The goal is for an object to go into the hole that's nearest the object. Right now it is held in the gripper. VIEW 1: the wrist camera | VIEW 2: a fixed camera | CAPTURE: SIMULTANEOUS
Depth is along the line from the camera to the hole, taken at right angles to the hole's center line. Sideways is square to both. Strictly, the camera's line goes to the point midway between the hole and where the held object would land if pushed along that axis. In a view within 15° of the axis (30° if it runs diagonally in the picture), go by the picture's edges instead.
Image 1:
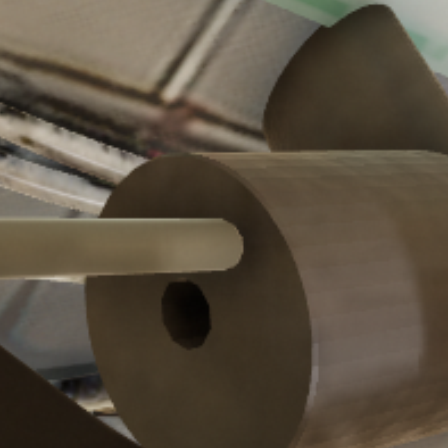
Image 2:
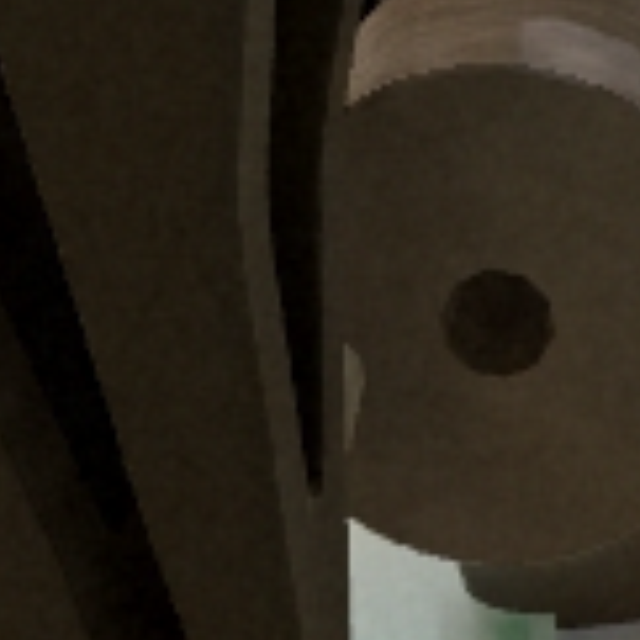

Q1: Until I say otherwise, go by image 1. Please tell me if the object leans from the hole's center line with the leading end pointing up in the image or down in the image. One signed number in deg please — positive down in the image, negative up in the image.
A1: +3
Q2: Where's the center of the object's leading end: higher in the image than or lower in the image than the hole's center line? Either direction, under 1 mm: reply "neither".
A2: Higher
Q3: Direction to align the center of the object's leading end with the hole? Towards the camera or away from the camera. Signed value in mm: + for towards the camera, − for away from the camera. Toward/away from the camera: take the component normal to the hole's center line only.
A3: -10.1
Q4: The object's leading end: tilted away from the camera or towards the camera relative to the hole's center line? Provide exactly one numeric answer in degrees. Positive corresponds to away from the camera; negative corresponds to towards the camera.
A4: -2
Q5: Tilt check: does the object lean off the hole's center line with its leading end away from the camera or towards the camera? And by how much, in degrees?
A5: 2 degrees towards
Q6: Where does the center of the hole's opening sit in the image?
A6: (185, 313)
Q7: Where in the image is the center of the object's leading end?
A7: (227, 244)
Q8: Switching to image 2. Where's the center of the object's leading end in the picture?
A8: (326, 369)
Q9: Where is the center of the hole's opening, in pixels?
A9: (497, 323)
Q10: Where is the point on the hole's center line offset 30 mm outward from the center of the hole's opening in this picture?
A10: (467, 455)
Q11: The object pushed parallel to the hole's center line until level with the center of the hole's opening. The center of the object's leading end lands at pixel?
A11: (329, 362)
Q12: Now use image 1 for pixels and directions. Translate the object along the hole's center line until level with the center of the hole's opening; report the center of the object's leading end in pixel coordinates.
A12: (239, 243)
